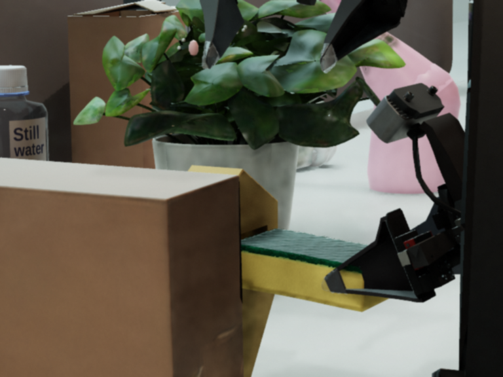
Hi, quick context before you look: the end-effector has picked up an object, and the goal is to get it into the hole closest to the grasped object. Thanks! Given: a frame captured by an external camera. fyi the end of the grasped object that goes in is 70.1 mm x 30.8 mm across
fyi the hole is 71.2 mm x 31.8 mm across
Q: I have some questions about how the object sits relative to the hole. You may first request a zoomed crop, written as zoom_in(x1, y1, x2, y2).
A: zoom_in(200, 110, 440, 350)
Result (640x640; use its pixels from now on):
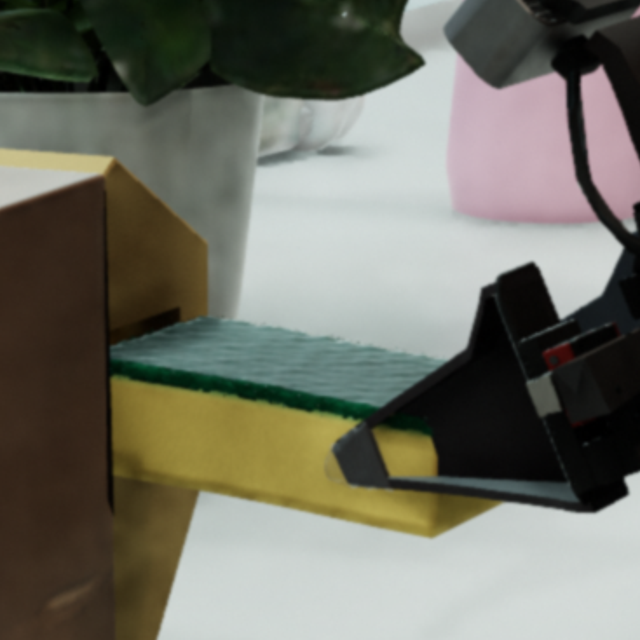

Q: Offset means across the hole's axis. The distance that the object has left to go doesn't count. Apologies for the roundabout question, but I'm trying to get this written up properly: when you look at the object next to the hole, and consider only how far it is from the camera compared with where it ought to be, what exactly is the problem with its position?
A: It's too far from the camera

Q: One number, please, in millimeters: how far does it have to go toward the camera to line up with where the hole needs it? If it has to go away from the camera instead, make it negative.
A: +3.8 mm

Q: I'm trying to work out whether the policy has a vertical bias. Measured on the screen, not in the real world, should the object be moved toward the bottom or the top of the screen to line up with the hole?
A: Bottom

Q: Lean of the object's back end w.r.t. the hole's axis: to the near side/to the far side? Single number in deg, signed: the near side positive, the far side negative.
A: -1

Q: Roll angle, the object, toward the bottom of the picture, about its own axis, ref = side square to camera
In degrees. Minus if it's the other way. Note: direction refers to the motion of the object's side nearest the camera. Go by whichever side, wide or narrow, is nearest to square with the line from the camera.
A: 15

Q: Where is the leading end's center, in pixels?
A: (137, 386)

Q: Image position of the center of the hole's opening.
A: (117, 387)

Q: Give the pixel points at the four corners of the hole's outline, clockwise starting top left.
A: (50, 351), (180, 305), (180, 421), (52, 474)

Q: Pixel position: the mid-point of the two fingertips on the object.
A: (391, 447)

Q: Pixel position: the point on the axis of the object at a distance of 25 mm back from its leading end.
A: (222, 402)

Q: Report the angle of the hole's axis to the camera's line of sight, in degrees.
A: 62

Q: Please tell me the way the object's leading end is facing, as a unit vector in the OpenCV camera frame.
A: [-0.88, -0.14, 0.45]

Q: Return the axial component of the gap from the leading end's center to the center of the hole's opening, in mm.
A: 3.7

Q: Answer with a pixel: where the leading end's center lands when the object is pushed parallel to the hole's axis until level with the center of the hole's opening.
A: (124, 385)
